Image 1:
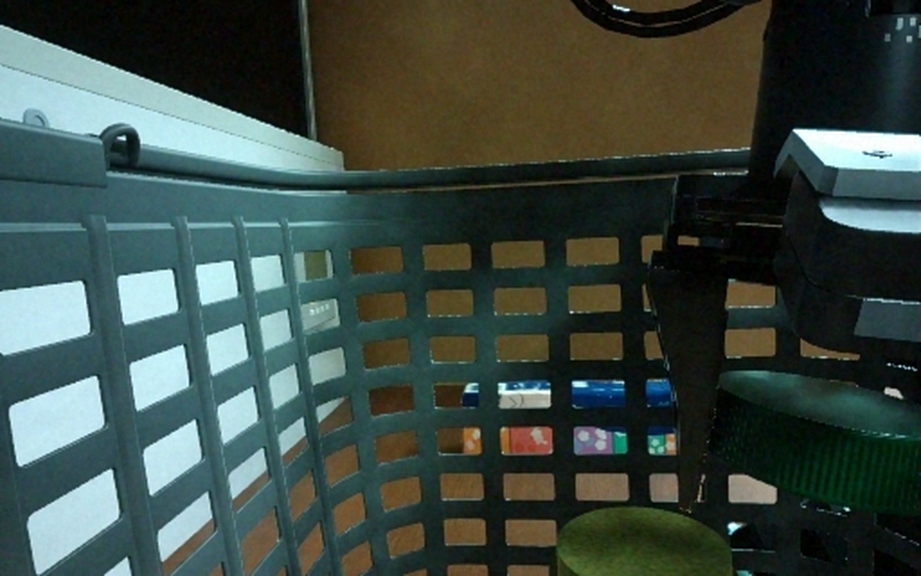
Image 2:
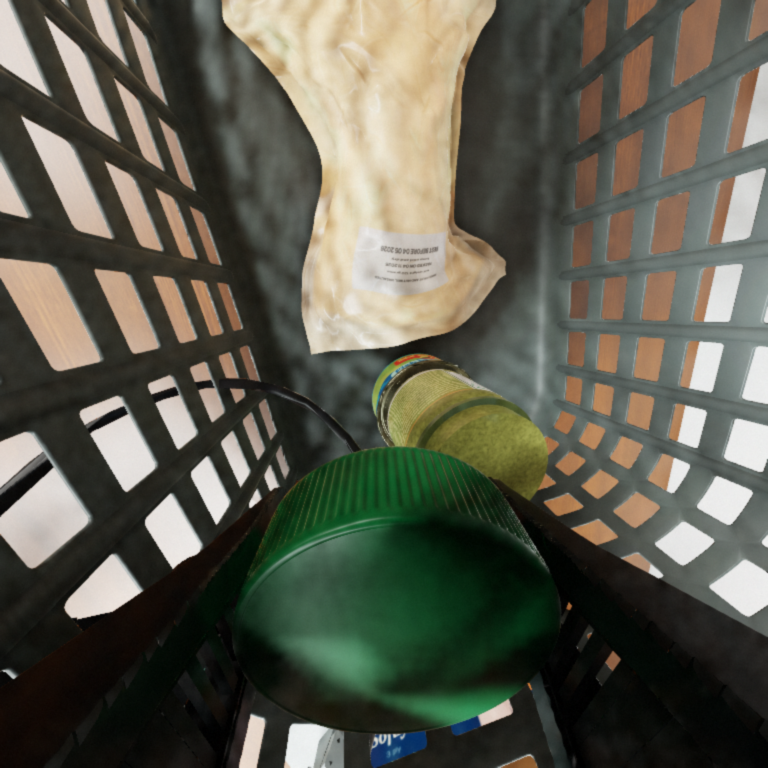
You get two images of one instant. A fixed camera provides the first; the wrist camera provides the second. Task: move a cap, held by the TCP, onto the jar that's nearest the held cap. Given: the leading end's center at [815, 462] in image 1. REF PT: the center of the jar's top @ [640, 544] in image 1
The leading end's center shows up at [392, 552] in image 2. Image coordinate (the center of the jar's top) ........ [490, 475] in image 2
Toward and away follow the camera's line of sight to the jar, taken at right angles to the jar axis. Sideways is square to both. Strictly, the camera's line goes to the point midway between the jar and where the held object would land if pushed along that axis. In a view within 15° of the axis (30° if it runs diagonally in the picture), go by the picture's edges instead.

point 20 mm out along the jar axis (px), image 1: [639, 489]
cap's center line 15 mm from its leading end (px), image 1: [823, 415]
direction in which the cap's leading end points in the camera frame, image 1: [-0.09, 0.99, 0.12]
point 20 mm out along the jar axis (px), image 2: [520, 507]
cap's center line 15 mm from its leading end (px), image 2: [397, 617]
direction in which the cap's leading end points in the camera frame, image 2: [-0.04, -0.31, 0.95]
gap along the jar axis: 37 mm
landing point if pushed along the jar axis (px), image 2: [373, 471]
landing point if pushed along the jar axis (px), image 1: [814, 575]

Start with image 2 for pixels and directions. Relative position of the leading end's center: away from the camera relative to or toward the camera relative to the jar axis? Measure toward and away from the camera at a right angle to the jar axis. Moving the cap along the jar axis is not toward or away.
toward

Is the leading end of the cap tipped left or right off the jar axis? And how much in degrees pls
right, 8°

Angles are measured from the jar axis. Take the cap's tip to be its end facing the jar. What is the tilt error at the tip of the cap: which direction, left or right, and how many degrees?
Right, 8°

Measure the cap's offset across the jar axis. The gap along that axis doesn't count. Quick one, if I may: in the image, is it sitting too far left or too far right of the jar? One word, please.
left

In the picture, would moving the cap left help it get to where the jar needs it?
No

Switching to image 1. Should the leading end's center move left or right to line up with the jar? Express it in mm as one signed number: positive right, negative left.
-53
